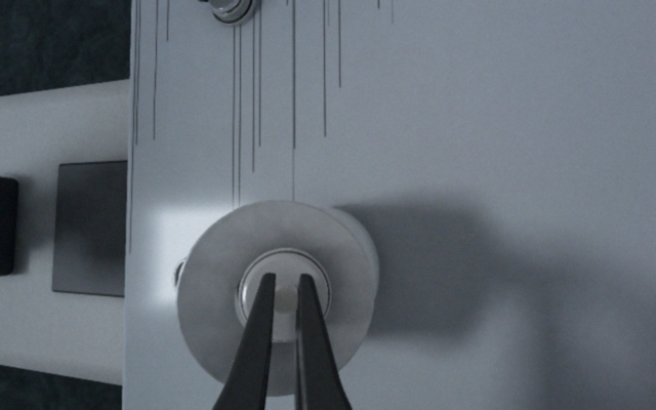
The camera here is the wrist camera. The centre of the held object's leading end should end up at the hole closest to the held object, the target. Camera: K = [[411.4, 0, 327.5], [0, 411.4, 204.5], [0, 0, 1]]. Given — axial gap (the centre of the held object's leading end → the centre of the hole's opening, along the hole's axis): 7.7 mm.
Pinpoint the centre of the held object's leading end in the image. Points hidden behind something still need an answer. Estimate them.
(285, 292)
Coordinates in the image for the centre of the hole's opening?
(278, 299)
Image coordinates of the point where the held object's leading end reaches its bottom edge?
(285, 338)
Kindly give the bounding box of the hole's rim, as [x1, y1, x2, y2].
[234, 256, 321, 342]
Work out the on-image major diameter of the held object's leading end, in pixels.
91
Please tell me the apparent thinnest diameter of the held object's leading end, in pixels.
88
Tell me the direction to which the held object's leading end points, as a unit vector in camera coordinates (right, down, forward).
[-0.11, 0.07, 0.99]
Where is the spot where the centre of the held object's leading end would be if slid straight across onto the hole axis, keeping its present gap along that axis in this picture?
(280, 305)
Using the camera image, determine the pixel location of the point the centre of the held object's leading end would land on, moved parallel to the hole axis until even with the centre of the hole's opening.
(284, 287)
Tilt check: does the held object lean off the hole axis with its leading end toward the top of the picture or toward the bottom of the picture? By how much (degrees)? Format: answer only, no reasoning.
5 degrees down
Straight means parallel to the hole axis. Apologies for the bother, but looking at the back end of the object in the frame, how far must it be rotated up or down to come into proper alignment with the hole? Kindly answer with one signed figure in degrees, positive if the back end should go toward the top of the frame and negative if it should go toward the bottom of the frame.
-5°
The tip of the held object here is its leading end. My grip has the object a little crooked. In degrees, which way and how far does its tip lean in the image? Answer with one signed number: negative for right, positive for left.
-3°
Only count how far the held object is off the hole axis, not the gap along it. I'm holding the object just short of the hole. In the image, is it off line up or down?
up
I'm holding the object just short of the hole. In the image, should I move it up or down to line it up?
down
